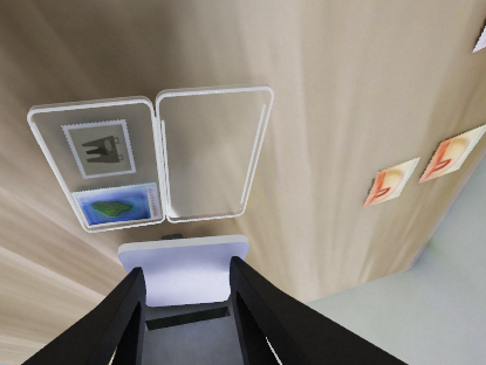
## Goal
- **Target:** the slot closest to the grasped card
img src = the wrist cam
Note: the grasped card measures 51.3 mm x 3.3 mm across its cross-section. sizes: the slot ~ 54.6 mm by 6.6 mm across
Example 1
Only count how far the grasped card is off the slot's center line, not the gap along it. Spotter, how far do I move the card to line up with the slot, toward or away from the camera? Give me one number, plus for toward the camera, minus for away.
+10 mm

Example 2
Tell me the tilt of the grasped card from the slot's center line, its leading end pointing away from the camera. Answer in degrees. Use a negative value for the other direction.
+7.9

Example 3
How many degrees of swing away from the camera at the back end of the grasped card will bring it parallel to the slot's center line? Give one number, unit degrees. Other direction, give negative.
+7.9

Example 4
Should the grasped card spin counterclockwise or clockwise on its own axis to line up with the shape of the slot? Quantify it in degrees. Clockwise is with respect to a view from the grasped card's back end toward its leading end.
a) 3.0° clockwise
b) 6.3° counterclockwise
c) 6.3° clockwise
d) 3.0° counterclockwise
b

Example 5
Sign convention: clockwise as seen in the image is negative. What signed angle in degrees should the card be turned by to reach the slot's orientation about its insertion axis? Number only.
6.3

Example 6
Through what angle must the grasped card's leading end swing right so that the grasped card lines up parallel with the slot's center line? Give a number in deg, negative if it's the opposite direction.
-1.1

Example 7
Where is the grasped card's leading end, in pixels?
[187, 301]

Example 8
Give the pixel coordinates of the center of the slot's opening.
[187, 318]

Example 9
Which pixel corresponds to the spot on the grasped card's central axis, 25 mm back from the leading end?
[186, 288]

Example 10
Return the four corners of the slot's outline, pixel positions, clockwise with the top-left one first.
[144, 321], [227, 306], [230, 315], [145, 331]

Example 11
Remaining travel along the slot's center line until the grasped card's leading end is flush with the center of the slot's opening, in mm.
4 mm

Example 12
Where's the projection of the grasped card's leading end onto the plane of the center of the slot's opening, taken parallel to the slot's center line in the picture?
[187, 303]

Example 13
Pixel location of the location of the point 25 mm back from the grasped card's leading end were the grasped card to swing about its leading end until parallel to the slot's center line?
[187, 282]
